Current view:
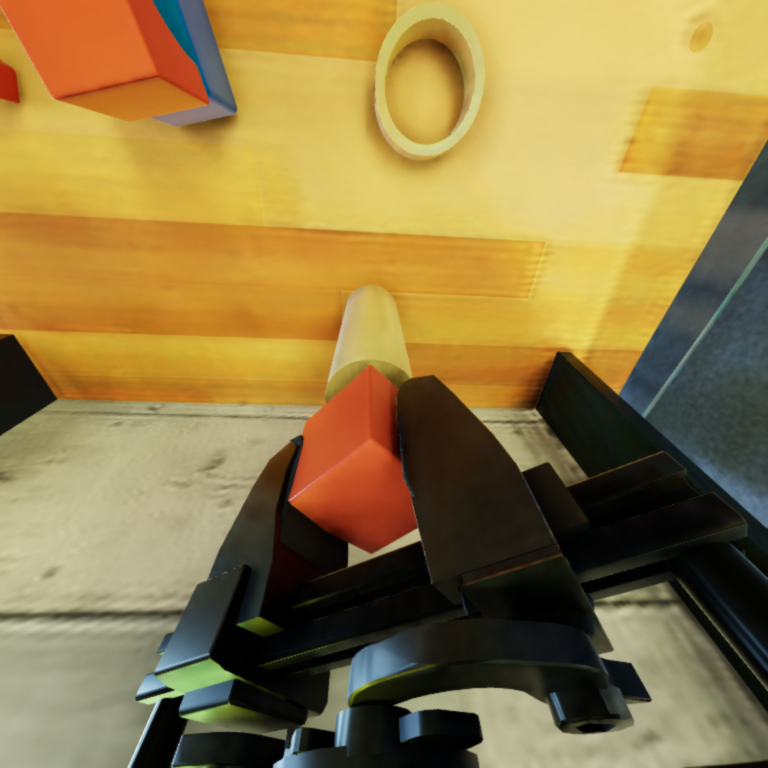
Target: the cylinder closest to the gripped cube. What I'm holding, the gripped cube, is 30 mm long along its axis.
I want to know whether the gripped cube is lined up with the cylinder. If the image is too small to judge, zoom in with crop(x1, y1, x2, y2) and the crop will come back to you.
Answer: crop(220, 270, 490, 540)
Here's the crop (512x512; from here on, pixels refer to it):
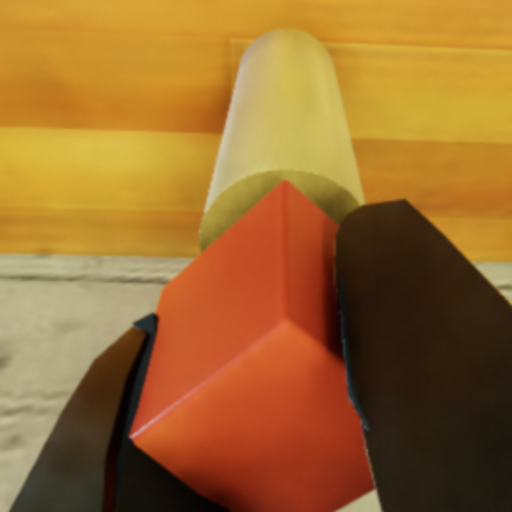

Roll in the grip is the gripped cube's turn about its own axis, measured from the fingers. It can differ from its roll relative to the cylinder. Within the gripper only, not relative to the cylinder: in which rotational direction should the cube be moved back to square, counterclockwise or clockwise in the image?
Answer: Clockwise

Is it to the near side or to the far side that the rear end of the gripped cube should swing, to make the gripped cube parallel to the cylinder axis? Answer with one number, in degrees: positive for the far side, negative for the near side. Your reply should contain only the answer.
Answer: 0.5

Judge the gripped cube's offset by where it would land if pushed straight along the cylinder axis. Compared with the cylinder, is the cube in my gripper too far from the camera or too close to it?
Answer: It's too far from the camera.

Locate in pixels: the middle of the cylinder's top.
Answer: (286, 245)

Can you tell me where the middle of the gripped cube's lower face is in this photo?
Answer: (286, 286)

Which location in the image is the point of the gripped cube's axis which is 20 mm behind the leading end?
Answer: (286, 380)

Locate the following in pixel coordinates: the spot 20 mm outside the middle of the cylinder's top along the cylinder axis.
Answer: (285, 329)

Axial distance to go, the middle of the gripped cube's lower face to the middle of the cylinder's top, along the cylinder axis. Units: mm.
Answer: 5 mm

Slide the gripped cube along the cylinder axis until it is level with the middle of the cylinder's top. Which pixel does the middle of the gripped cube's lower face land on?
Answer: (287, 269)

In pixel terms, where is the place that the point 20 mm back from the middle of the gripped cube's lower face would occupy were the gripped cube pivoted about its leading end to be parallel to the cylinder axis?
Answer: (286, 381)
